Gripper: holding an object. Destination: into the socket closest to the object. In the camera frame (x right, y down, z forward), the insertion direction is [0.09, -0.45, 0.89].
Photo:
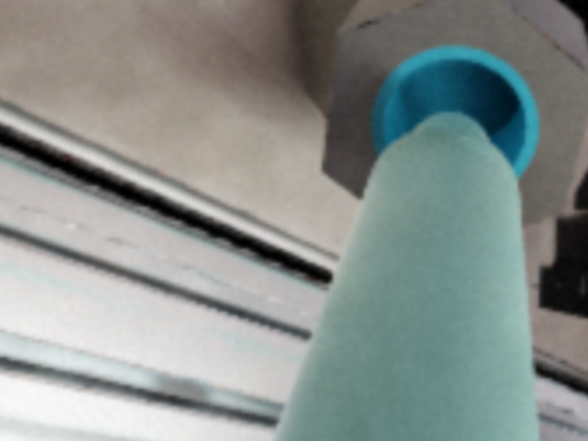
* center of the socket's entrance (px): (454,128)
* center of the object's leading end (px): (450,146)
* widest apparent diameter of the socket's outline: 143 px
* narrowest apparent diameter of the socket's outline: 133 px
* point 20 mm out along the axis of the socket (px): (449,163)
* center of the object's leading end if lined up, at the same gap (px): (454,131)
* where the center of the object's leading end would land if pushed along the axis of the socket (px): (450,143)
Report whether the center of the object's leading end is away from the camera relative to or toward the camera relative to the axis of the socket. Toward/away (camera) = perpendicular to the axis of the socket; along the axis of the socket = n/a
away
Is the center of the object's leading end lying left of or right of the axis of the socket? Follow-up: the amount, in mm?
0 mm
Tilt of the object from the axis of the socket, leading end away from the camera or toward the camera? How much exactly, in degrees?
away, 1°
